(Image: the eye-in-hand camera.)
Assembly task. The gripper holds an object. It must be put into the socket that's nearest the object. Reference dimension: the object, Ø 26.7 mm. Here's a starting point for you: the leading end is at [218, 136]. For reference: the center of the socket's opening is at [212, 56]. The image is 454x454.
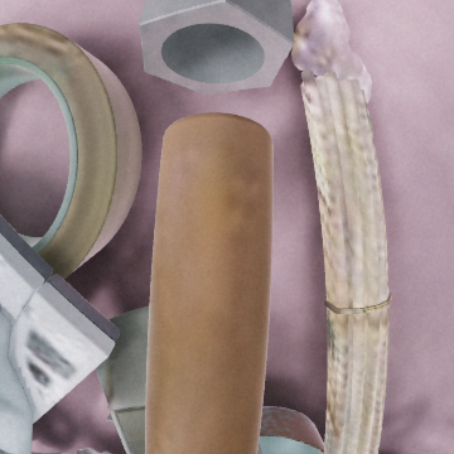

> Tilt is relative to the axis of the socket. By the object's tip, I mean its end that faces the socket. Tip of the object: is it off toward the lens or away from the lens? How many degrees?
Away from the lens, 3°
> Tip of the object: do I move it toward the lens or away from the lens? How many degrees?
Toward the lens, 3°
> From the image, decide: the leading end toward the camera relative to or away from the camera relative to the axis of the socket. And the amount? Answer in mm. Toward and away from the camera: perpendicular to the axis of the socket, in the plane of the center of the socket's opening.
away, 2.1 mm
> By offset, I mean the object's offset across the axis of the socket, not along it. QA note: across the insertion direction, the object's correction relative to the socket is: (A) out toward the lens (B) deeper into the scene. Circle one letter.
A
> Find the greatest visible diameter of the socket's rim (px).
103 px
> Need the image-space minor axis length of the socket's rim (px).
60 px
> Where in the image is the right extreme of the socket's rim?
[264, 61]
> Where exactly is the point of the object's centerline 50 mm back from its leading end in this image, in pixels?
[207, 347]
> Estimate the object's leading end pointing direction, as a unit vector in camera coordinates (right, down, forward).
[0.05, -0.99, 0.13]
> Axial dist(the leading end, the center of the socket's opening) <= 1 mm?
no
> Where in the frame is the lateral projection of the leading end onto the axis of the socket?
[206, 132]
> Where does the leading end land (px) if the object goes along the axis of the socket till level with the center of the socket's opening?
[223, 62]
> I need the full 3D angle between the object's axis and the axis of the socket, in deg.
3 degrees
